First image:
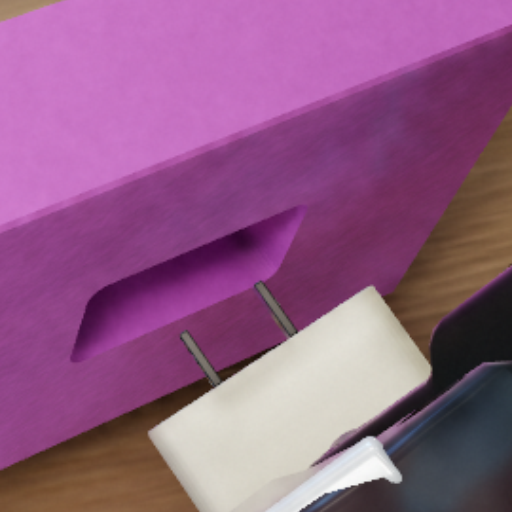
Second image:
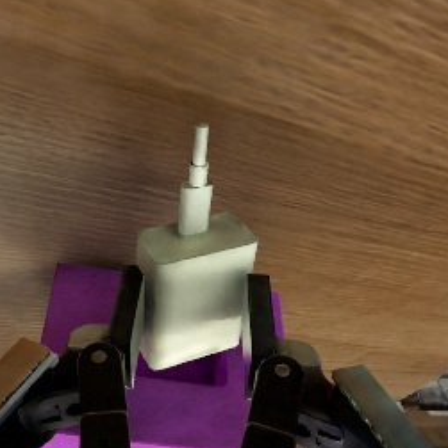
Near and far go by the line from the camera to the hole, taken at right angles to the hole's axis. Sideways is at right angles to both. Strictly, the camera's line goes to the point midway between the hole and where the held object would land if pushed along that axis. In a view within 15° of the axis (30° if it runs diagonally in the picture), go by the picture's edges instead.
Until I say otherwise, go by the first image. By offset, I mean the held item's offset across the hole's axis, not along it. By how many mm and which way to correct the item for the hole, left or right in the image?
1.7 mm left
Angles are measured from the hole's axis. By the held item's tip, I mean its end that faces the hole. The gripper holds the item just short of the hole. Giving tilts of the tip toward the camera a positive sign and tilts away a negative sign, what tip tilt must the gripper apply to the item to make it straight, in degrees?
-16°
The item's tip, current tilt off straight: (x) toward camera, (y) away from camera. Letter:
x
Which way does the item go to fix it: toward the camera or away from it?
Away from the camera, 3.1 mm.
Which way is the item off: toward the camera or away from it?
Toward the camera, 3.1 mm.
